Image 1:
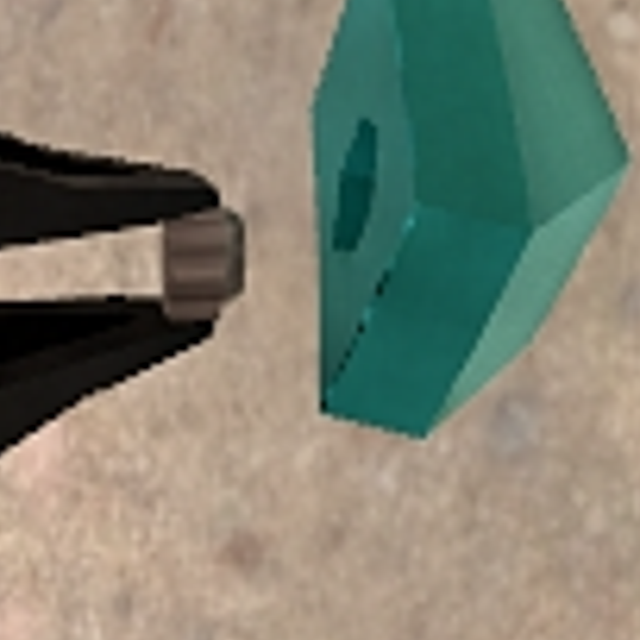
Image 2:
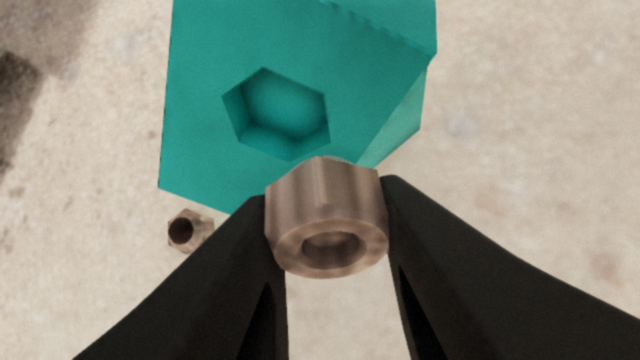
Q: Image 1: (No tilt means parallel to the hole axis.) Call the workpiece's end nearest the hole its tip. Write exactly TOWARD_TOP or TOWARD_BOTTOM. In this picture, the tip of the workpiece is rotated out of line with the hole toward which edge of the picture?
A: TOWARD_TOP
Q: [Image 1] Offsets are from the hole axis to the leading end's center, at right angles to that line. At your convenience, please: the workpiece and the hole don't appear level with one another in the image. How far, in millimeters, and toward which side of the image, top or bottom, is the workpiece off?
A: Toward the bottom, 15.0 mm
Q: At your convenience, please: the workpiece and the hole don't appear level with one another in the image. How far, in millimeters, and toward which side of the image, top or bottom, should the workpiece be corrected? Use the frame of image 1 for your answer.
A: Toward the top, 15.0 mm
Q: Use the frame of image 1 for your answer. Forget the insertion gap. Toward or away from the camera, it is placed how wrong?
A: Too far away from the camera
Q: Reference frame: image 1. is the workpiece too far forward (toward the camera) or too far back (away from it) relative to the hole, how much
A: too far back, 1.2 mm
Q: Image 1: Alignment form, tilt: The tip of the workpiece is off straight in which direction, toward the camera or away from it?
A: The tip is off straight by 4.9° toward the camera.
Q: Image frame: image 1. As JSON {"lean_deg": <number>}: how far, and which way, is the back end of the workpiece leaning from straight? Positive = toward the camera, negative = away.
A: {"lean_deg": -4.9}
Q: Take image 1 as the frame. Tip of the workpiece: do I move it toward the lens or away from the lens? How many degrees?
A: Away from the lens, 4.9°
